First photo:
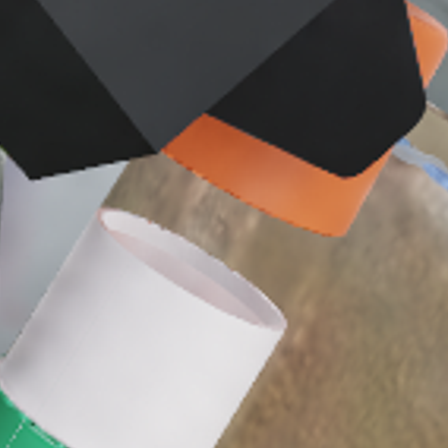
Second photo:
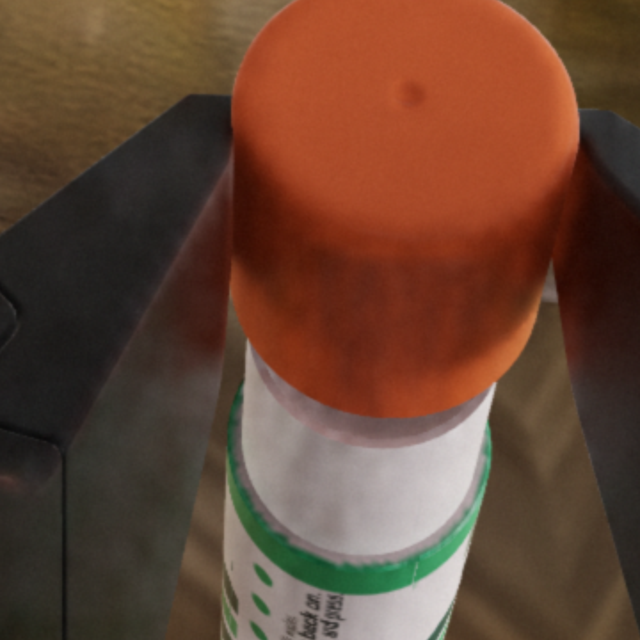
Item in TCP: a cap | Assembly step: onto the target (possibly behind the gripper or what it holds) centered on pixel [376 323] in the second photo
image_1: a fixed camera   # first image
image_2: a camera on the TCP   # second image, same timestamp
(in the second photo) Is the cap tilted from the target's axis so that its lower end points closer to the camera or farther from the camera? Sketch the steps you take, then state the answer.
Lower end at (385, 268)
20 mm back along its center line: (404, 119)
If it were straight, that would be at (408, 111)
The difference has a component of 7.9 px closer to the camera
At about 10.5 px/mm, that's 7.9 / 10.5 = 0.8 mm
Its upper end leans asin(0.8 / 20) = 2° that way, so its lower end points farther from the camera
So: Farther
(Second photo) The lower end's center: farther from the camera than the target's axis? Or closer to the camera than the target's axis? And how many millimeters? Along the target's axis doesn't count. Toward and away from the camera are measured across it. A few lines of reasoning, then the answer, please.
The second photo: lower end at (385, 268), target at (376, 323)
The first photo: lower end at (233, 172), target at (191, 267)
Let g be the gap along the axis, d the offset away from the second photo's camera, and s the offset to the right in the second photo
s ≈ 0.0 mm
In the second photo it looks 4.4 mm out along the axis: 0.53 g + 0.85 d = 4.4
In the first photo it looks 10.4 mm out along the axis: 0.98 g + 0.09 d - 0.17 s = 10.4
Solving: g = 10.8 mm, d = -1.5 mm
So: Closer, 1.5 mm
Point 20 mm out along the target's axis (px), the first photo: (293, 102)
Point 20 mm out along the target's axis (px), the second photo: (397, 183)
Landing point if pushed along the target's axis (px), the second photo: (374, 340)
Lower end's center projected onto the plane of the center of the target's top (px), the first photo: (179, 261)
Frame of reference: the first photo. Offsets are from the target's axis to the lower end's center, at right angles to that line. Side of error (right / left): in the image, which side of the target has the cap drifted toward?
Left
